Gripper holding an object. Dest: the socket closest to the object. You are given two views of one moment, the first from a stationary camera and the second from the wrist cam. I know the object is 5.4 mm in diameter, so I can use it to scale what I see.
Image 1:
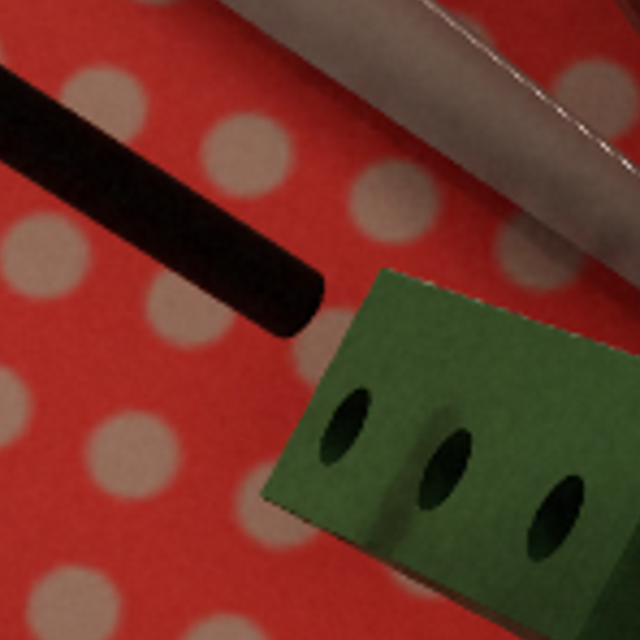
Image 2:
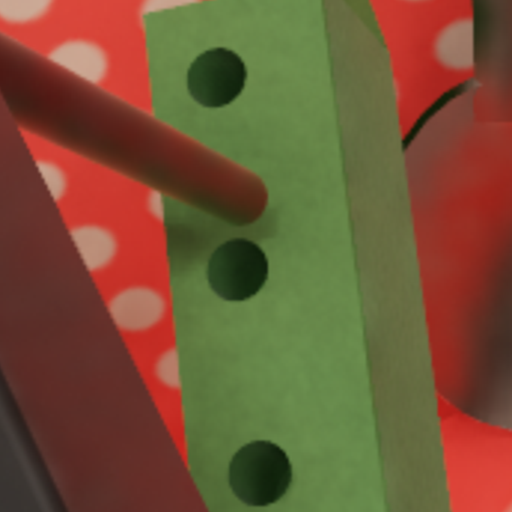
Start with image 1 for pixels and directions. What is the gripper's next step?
Tilt the object's back end 3.1° toward the bottom of the picture and 7.7° to the far side, pivoting on its leading end. Move the object 5 mm toward the bottom of the picture and 3 mm to the near side. Then slide it straight in.
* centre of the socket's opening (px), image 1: [444, 470]
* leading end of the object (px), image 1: [300, 306]
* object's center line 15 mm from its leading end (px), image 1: [131, 197]
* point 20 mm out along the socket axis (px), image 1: [201, 336]
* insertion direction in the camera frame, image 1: [0.80, 0.45, 0.41]
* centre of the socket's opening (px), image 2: [237, 270]
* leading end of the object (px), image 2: [240, 197]
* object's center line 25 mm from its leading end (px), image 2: [166, 160]
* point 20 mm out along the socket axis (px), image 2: [169, 221]
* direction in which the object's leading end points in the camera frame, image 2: [0.35, 0.15, 0.93]
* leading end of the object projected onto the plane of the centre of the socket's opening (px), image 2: [283, 232]
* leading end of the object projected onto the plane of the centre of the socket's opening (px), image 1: [464, 398]

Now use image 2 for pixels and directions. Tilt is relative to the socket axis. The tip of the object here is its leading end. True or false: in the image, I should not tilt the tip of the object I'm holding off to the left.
True
